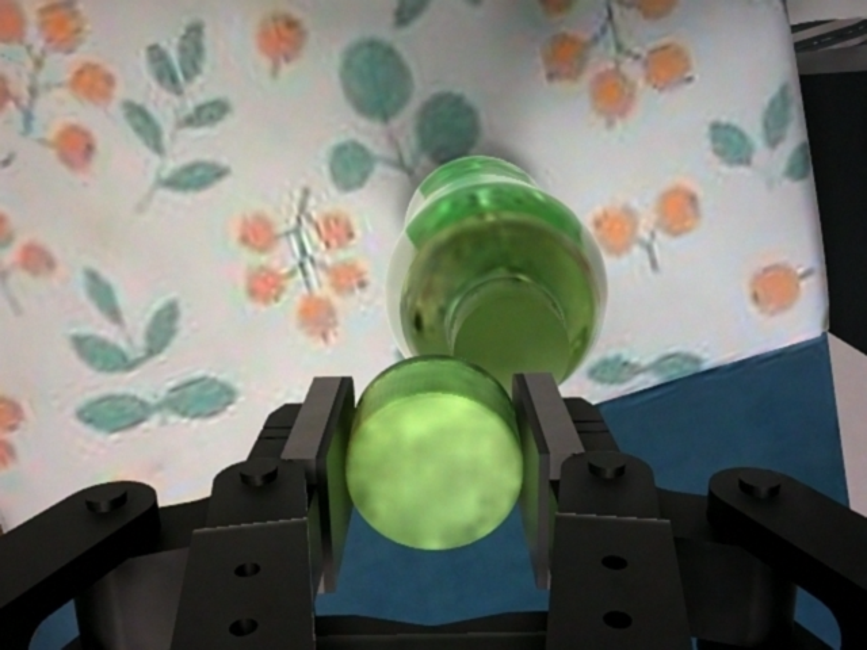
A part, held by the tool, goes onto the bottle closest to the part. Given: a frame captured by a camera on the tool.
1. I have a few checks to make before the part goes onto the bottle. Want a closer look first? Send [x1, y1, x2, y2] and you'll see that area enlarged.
[180, 150, 630, 600]
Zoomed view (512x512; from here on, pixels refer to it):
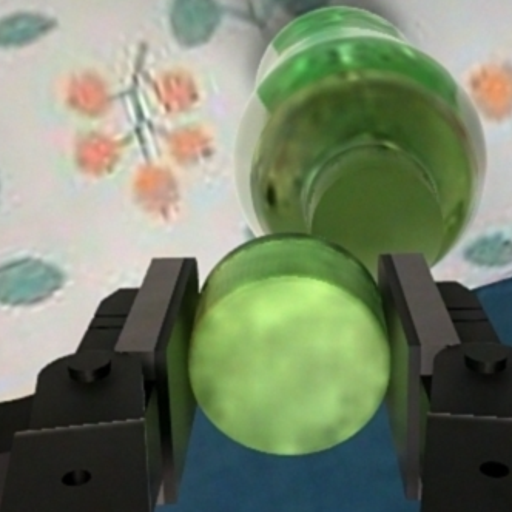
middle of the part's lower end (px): (289, 319)
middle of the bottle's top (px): (377, 230)
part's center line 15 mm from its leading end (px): (289, 363)
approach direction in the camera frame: [0.01, -0.26, 0.97]
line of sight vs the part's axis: 25°
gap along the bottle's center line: 30.7 mm
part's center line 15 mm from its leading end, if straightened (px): (288, 358)
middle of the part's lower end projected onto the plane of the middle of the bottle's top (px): (291, 259)

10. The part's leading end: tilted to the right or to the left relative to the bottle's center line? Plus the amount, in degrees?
0°

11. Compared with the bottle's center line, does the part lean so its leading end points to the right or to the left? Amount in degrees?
0°

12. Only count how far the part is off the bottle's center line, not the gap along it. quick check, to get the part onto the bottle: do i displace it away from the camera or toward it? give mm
toward the camera, 3.9 mm

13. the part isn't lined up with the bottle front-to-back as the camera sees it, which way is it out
back, away from the camera

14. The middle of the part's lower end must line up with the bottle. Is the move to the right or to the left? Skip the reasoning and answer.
right

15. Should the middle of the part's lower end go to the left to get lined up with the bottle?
no

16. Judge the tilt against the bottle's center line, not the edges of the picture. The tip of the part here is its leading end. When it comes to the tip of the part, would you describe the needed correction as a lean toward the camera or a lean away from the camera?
Away
